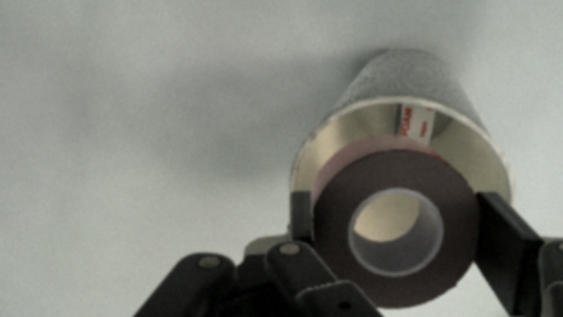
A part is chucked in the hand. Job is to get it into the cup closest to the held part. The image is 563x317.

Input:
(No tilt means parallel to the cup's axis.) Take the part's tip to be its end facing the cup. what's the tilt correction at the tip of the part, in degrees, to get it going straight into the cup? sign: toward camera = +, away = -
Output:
+12.2°
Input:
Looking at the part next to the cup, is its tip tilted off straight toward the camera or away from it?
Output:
Its tip is tilted off away from the camera.
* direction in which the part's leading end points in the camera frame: [0.06, -0.26, 0.96]
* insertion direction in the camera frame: [0.26, -0.44, 0.86]
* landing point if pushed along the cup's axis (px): [387, 176]
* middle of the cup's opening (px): [396, 200]
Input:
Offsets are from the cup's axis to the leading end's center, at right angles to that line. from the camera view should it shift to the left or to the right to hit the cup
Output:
to the right
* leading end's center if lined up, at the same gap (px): [393, 234]
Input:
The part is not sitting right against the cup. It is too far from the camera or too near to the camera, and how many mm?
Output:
Too near to the camera, by 10 mm.
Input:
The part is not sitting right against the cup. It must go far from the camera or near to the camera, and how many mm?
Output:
Far from the camera, by 10 mm.
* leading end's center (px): [383, 208]
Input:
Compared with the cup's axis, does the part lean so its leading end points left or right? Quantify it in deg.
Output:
left, 11.3°
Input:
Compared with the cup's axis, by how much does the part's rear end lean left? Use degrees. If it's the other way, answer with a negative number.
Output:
-11.3
